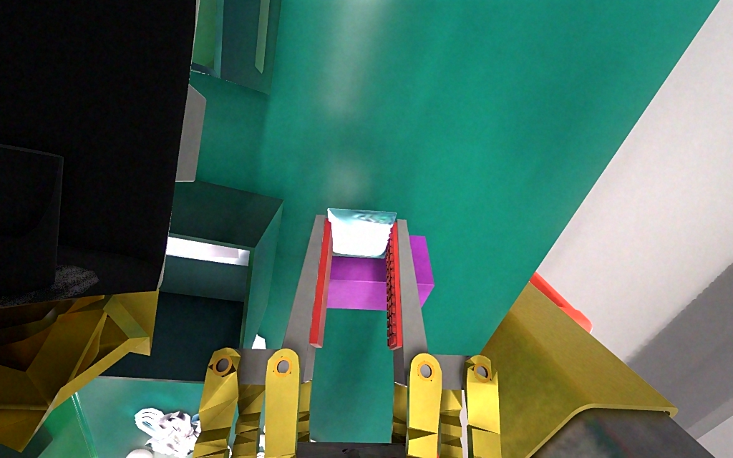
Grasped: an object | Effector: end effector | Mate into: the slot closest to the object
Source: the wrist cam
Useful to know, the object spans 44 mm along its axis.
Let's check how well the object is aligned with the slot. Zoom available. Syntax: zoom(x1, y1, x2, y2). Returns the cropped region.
zoom(290, 180, 410, 300)
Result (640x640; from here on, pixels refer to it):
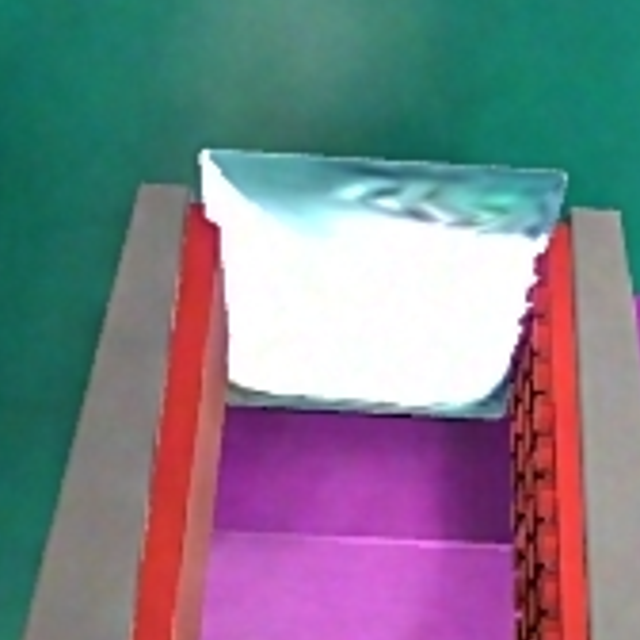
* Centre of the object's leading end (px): [364, 409]
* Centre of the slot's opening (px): [366, 389]
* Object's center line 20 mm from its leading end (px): [373, 314]
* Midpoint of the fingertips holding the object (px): [374, 285]
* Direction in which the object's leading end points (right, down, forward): [-0.07, 0.58, 0.81]
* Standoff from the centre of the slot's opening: 1.6 mm
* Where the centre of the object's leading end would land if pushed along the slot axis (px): [364, 417]
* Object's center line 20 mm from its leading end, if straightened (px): [373, 298]
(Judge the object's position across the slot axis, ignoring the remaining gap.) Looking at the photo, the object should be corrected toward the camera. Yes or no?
No
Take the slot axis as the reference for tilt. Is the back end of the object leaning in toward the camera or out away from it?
toward
